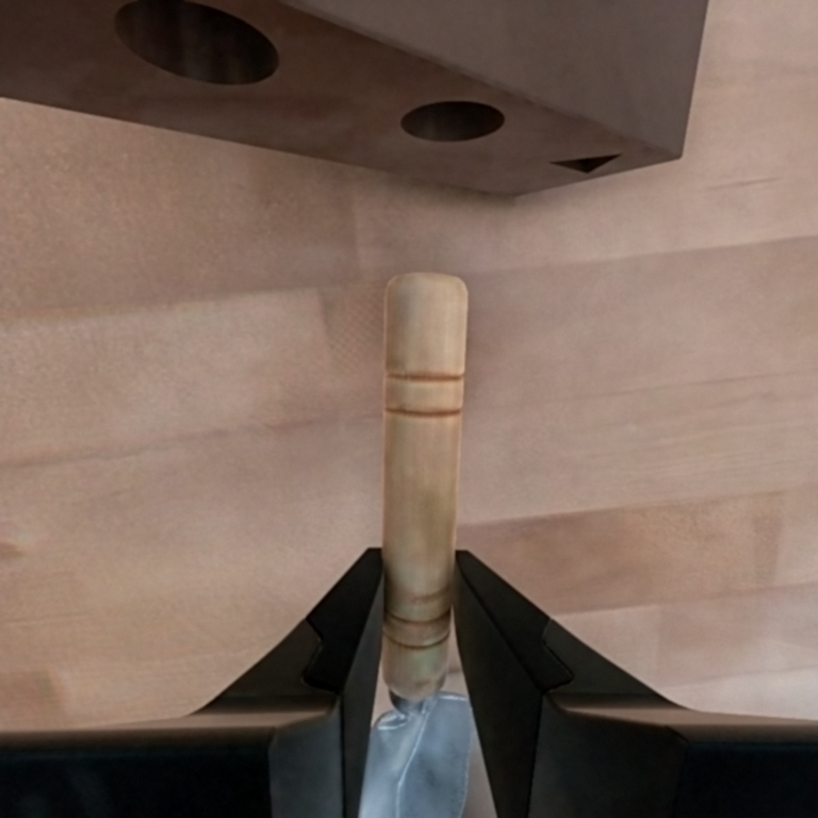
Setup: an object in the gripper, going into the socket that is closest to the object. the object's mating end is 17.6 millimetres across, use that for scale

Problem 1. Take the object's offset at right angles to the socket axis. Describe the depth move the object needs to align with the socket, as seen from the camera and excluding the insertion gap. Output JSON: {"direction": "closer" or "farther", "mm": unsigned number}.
{"direction": "closer", "mm": 5.1}
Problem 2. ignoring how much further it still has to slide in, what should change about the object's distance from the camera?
make it closer
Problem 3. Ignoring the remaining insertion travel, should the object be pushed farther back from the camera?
No.
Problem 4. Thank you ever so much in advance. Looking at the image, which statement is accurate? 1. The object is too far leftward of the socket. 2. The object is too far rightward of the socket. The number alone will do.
1
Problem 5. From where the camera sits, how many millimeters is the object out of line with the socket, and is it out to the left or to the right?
4.1 mm, to the left
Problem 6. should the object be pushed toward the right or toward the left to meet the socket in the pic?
toward the right
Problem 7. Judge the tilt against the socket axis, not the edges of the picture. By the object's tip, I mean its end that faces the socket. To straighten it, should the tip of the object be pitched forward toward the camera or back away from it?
The tip should be pitched forward toward the camera.
